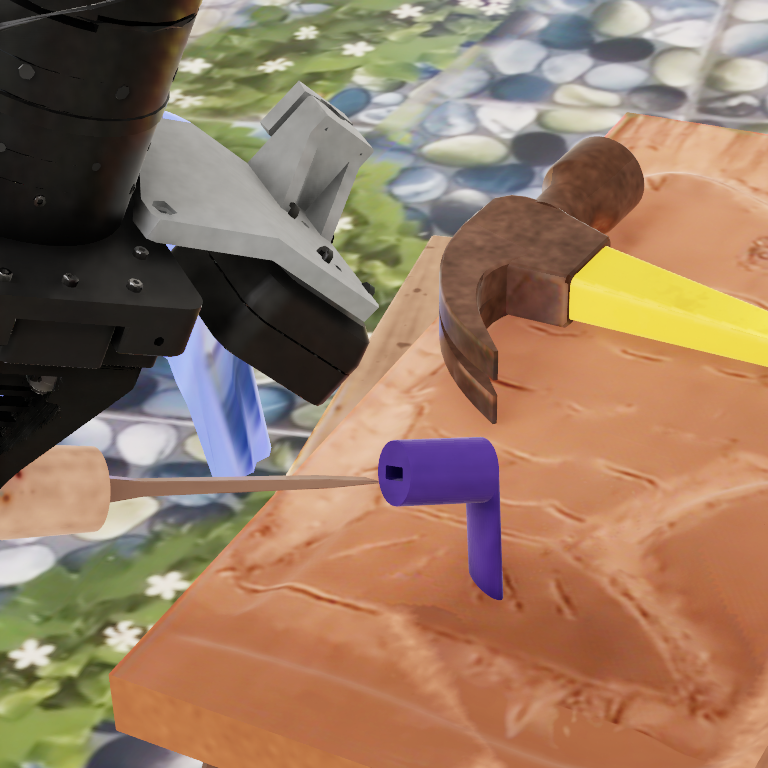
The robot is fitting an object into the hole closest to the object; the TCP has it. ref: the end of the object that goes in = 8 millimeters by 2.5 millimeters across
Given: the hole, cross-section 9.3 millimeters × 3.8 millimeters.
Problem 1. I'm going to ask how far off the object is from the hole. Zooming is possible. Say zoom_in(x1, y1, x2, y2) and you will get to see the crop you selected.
zoom_in(250, 390, 440, 580)
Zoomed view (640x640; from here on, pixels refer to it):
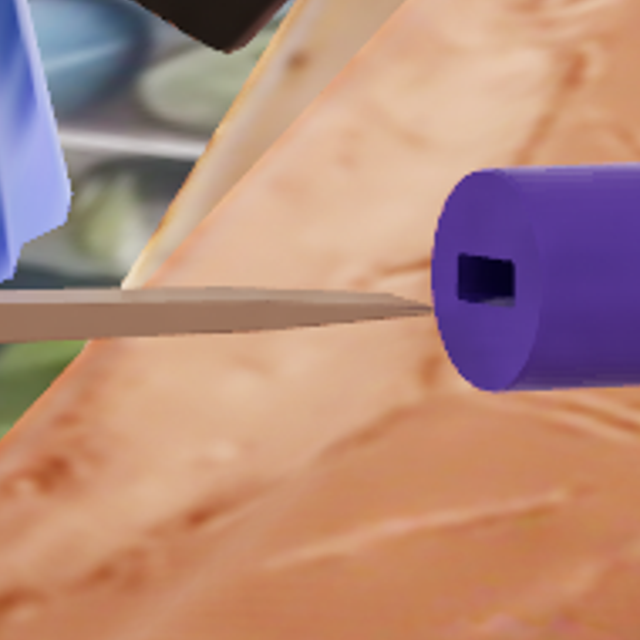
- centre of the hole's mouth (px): (485, 280)
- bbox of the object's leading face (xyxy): [384, 290, 434, 316]
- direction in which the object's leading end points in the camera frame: [0.87, -0.01, 0.50]
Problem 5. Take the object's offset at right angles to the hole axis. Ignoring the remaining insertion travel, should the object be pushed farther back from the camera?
No.
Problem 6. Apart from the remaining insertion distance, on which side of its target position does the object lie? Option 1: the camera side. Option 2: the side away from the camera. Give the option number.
2
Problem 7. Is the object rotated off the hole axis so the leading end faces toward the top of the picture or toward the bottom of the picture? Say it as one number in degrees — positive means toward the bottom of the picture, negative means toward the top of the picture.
0.5
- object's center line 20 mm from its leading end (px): (189, 310)
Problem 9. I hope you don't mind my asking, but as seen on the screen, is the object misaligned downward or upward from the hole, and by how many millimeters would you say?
Downward, 1.6 mm
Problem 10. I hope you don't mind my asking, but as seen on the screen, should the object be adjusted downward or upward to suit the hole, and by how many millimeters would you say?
Upward, 1.6 mm
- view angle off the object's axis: 60.3 degrees
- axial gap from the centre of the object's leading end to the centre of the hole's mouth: 4.7 mm
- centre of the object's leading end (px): (409, 303)
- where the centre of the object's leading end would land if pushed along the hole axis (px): (460, 301)
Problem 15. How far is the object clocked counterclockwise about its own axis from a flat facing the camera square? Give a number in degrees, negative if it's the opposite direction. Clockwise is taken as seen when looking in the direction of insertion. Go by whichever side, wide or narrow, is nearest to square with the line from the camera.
-9.5
